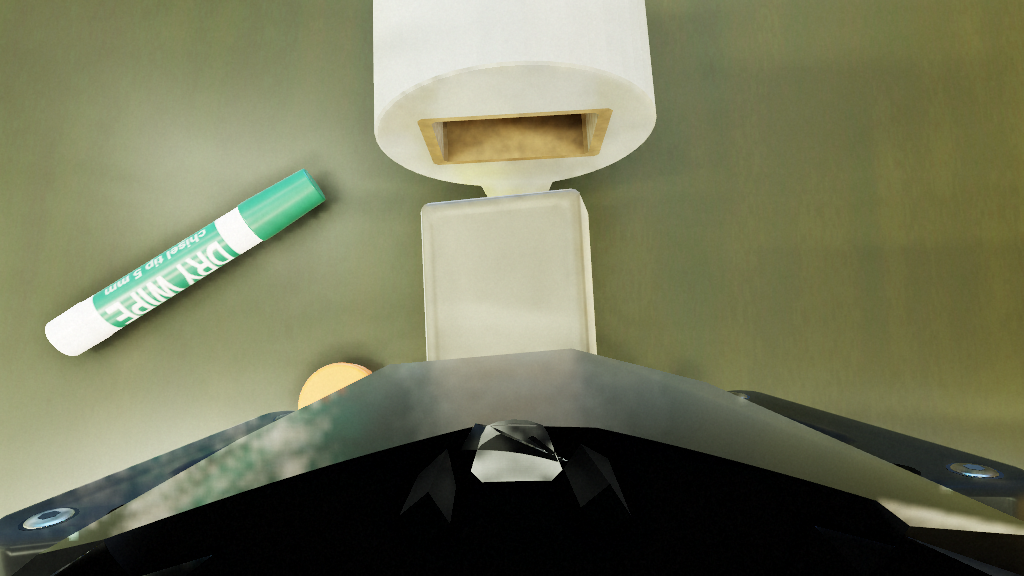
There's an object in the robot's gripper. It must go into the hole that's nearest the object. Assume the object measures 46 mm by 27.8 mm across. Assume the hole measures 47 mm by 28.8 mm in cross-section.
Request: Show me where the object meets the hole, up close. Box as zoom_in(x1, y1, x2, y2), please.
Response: zoom_in(330, 10, 670, 350)
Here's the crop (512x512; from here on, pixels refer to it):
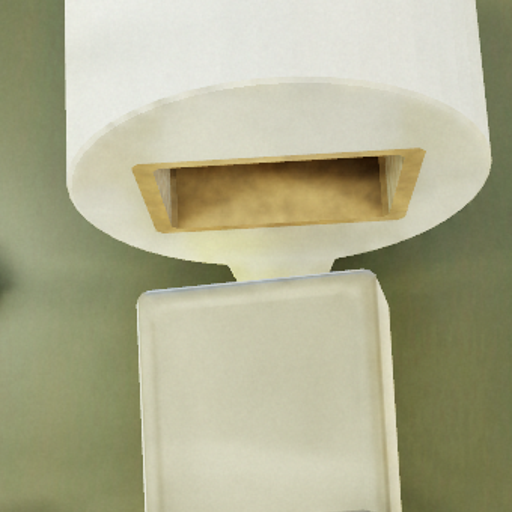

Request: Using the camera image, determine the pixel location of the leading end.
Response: (267, 293)

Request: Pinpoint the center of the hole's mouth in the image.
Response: (279, 194)

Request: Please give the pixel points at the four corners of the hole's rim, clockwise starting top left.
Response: (151, 169), (405, 154), (388, 216), (172, 228)

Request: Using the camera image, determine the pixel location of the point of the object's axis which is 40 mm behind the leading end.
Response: (278, 494)

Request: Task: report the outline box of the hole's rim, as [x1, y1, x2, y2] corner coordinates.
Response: [151, 154, 405, 228]

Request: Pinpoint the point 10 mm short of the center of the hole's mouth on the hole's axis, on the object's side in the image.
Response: (282, 241)

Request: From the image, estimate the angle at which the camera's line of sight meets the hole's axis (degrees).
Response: 66°

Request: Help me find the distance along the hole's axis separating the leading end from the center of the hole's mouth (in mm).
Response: 19.8 mm

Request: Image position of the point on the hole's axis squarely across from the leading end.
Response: (284, 288)

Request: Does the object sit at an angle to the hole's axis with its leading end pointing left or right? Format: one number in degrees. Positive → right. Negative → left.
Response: 0

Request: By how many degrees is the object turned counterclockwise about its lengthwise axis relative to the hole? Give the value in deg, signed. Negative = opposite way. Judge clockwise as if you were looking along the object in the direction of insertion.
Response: 11

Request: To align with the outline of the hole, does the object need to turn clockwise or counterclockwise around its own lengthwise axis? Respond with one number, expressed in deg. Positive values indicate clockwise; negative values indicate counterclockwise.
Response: 11

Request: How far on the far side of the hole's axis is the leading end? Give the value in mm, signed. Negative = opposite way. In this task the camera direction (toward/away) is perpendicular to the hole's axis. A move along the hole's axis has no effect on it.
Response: 2.6

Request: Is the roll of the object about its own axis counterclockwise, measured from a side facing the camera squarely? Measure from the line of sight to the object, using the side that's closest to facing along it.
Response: yes

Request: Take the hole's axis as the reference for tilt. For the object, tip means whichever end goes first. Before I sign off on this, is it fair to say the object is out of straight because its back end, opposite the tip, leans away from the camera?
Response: Yes

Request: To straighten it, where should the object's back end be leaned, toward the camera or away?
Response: It should be leaned toward the camera.
